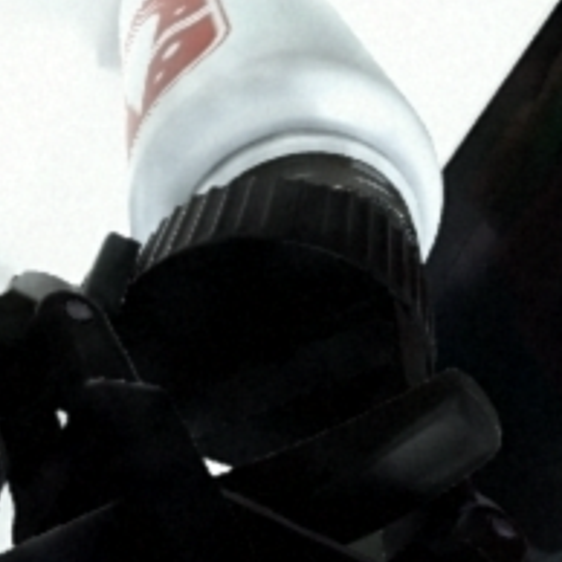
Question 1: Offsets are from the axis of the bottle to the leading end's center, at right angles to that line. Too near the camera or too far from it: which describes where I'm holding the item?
Too near the camera.
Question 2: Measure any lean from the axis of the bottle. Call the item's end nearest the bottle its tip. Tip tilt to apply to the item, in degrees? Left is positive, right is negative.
+16.2°
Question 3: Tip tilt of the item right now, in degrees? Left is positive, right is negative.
-16.2°
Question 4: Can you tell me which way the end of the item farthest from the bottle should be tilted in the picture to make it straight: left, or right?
Right
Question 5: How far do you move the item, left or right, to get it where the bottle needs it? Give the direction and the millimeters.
9 mm right
